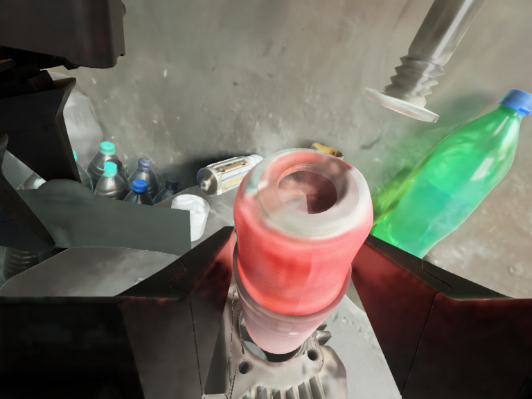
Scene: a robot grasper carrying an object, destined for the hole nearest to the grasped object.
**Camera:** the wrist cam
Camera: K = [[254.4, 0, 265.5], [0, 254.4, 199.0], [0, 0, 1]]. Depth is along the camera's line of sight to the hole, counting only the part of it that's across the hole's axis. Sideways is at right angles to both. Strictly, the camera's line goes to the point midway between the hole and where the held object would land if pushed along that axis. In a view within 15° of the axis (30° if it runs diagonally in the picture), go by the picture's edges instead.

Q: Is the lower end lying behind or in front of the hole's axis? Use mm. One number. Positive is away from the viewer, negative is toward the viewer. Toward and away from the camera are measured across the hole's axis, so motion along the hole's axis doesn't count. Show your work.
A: Lower end at [278, 315], hole at [271, 325]
Gap along the axis ≈ 13.8 mm
Pushed straight in, it lands at [271, 325]
Its miss has a component of 0.1 px toward the viewer
Scale that way ≈ 1.21 px/mm
Offset = 0.1 / 1.21 = 0.1 mm
Answer: -0.1
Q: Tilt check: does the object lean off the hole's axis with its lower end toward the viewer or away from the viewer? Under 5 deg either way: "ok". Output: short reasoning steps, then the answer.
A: Lower end at [278, 315]
50 mm back along its center line: [283, 293]
If it were straight, that would be at [306, 269]
The difference has a component of 26.9 px toward the viewer
At about 1.26 px/mm, that's 26.9 / 1.26 = 21.3 mm
Its upper end leans asin(21.3 / 50) = 25° that way, so its lower end points away from the viewer
Answer: Away
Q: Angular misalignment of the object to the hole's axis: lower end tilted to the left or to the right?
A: Right
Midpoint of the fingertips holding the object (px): [284, 238]
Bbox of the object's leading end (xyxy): [244, 282, 311, 354]
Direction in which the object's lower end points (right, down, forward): [-0.02, 0.60, 0.80]
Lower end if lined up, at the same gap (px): [278, 315]
